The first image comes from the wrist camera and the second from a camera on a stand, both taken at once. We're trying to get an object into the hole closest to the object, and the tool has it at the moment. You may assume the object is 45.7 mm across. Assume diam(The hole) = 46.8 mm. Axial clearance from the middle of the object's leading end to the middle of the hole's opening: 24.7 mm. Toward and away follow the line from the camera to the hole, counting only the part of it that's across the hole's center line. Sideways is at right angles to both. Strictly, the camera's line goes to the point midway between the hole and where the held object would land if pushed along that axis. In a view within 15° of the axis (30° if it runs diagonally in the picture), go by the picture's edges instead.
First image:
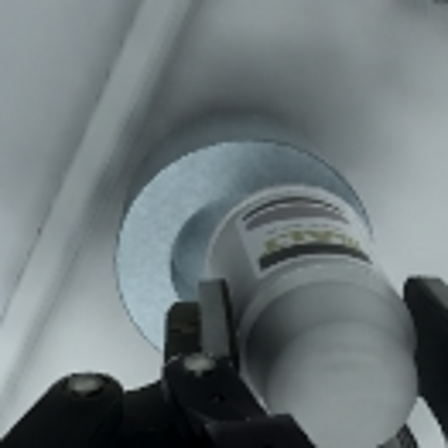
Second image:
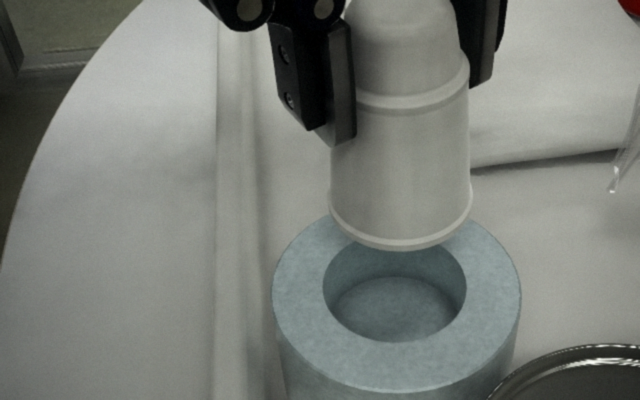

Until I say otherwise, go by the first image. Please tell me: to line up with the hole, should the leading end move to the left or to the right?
Left

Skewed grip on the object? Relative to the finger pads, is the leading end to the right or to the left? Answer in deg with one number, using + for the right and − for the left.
+0.2

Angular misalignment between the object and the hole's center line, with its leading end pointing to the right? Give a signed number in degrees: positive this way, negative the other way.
+0.3

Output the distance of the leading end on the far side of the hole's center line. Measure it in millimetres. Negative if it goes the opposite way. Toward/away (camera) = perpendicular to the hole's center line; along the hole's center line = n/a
-6.8
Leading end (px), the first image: (287, 262)
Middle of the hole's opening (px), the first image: (243, 265)
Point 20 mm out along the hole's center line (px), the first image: (250, 290)
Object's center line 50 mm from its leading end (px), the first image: (324, 348)
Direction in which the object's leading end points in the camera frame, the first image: [0.03, -0.30, 0.95]
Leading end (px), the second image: (399, 199)
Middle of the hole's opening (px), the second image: (393, 283)
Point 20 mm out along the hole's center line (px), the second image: (393, 241)
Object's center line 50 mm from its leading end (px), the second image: (399, 67)
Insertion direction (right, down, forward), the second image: [0.07, 0.73, 0.68]
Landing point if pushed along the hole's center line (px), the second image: (399, 252)
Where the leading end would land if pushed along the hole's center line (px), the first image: (275, 233)

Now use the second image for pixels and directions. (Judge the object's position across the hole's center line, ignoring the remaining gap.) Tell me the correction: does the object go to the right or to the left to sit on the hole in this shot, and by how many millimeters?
To the left, 1.8 millimeters

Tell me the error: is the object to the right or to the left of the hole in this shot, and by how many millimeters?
To the right, 1.8 millimeters
